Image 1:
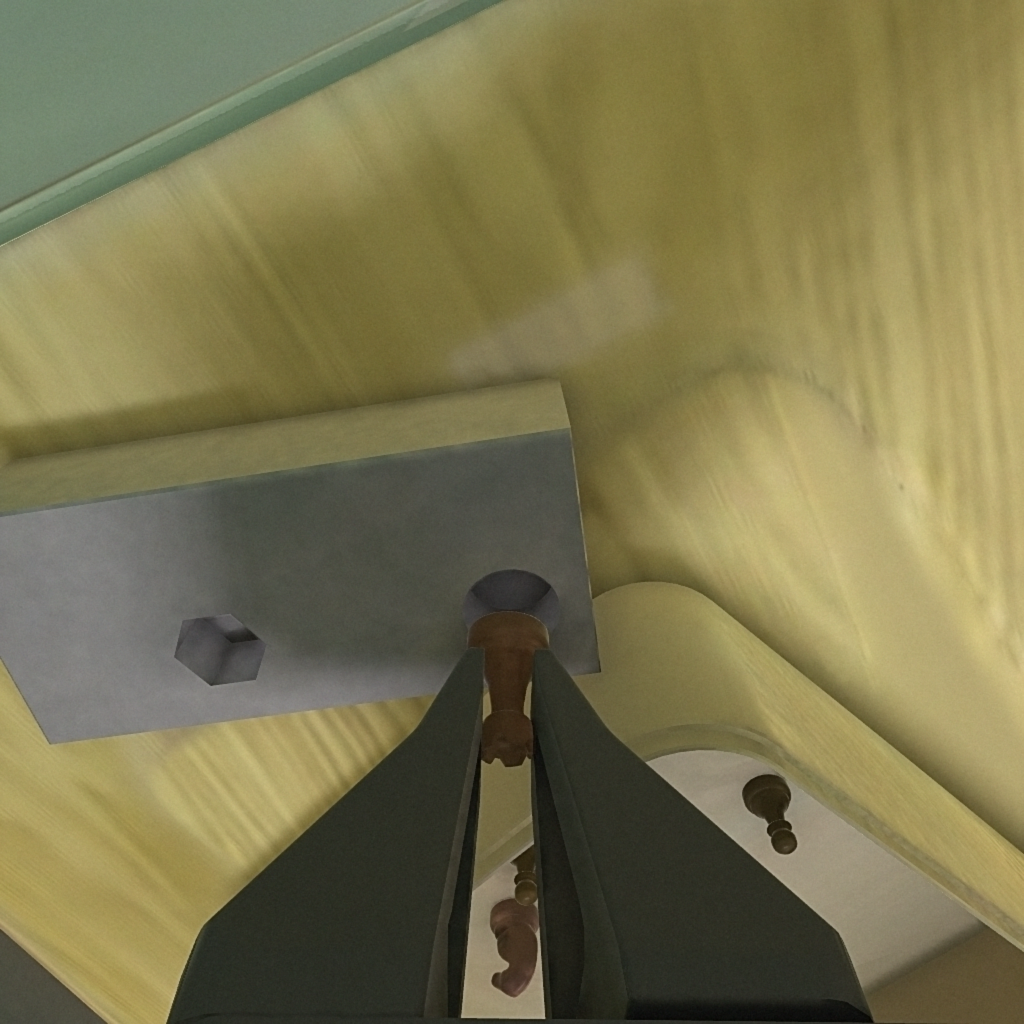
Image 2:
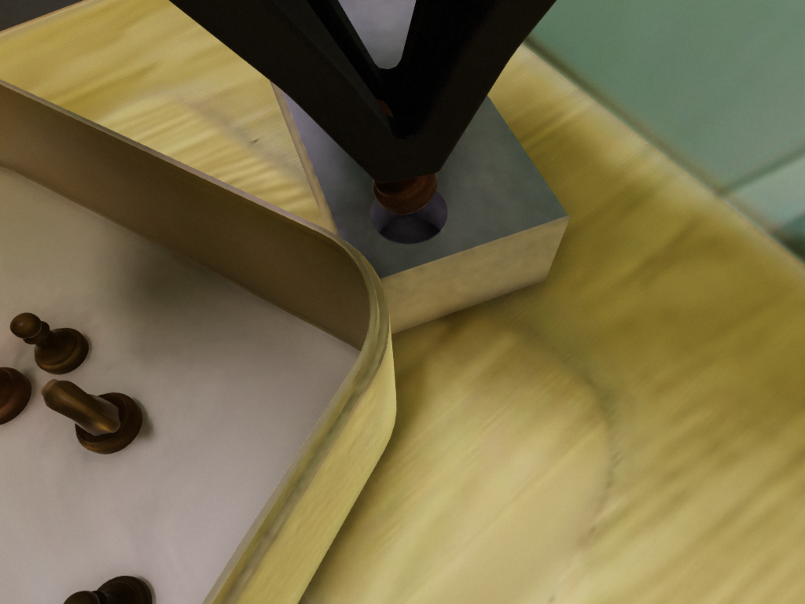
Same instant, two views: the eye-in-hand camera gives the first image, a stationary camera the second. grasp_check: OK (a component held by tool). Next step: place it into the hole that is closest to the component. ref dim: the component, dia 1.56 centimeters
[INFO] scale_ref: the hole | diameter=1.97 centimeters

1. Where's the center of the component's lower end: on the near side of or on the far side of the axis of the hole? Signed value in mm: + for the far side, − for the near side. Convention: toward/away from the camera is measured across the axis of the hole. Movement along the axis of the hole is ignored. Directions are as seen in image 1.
0

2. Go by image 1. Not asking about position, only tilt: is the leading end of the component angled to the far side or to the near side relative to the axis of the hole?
near side

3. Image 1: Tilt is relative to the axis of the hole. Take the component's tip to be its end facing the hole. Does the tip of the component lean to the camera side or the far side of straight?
It leans to the camera side, by 19°.

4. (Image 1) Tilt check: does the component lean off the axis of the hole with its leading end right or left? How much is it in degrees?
1° right

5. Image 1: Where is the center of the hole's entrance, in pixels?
(511, 611)

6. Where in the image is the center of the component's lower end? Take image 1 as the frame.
(508, 634)

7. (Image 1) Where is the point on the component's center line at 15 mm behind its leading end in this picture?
(507, 704)

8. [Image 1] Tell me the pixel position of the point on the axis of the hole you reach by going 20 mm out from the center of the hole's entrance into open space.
(513, 675)

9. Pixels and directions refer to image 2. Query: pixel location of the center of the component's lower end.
(407, 188)

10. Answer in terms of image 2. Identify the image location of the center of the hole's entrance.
(408, 211)

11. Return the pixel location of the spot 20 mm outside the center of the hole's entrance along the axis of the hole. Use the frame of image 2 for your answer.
(407, 154)

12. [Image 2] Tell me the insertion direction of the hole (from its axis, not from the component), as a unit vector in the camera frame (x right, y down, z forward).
[0.03, 0.49, 0.87]

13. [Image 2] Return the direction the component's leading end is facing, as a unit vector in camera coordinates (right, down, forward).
[0.35, 0.41, 0.84]

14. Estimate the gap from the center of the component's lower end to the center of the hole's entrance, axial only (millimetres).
8

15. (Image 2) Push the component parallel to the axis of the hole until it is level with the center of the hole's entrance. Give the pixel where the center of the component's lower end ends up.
(408, 209)

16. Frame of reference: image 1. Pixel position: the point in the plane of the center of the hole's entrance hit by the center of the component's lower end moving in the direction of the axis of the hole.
(507, 610)

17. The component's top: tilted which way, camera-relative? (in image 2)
Toward the camera.

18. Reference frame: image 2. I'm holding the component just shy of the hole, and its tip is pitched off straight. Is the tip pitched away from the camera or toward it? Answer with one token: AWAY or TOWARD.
AWAY
